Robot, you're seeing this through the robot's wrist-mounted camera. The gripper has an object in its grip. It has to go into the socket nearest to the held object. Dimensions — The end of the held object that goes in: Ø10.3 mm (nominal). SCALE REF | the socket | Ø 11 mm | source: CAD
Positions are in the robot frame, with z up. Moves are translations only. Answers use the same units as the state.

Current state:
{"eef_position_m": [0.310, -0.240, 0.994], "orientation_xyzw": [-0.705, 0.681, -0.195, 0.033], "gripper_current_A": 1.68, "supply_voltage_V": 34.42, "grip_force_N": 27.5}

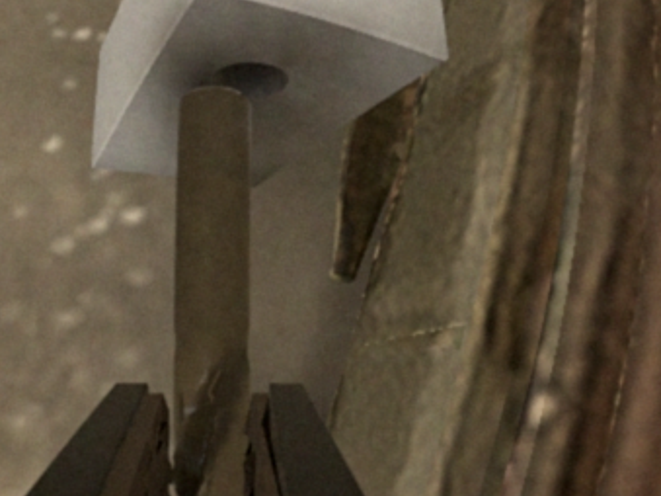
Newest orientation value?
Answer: [-0.705, 0.681, -0.195, 0.033]
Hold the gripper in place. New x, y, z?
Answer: [0.310, -0.240, 0.994]
